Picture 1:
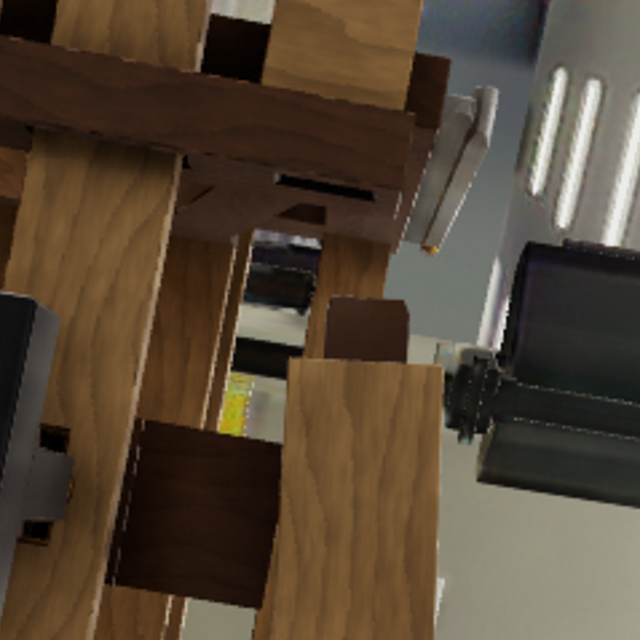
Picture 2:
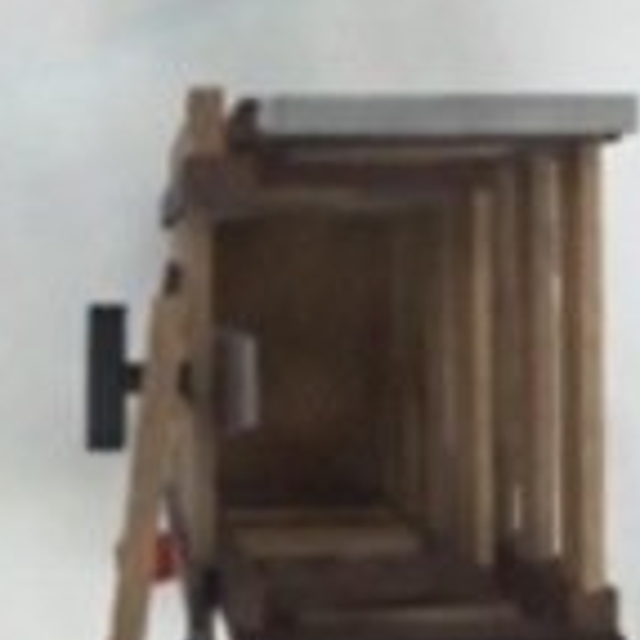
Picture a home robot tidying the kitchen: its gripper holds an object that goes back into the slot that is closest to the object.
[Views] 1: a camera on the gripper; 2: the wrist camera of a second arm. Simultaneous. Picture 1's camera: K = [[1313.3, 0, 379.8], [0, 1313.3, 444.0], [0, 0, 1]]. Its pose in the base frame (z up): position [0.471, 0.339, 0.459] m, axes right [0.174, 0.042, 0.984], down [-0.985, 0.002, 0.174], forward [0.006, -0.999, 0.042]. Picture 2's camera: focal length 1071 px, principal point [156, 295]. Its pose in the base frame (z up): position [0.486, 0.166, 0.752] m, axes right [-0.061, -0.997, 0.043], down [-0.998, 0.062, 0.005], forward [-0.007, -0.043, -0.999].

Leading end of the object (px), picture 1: [368, 300]
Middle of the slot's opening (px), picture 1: [325, 188]
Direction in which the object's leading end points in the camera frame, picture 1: [0.04, -0.98, 0.19]
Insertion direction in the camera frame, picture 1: [0.17, -0.98, 0.05]
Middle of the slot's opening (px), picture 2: [206, 202]
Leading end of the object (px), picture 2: [174, 264]
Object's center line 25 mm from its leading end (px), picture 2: [162, 355]
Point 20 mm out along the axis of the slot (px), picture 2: [206, 273]
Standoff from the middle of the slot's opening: 17 mm
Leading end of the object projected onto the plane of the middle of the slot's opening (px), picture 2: [173, 199]
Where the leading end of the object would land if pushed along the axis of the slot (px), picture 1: [389, 183]
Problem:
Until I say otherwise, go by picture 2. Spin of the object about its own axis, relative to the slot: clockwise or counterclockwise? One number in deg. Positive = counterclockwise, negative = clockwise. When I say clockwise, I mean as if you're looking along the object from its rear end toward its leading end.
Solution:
2
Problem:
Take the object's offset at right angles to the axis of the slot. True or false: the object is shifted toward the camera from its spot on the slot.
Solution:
True
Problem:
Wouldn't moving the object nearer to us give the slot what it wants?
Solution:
No
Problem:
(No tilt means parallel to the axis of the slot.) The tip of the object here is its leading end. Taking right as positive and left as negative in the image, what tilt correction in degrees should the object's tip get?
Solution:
-8°
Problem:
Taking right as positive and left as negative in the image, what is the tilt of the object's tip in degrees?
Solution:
8°
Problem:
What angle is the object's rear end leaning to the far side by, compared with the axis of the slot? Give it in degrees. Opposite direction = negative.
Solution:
-8
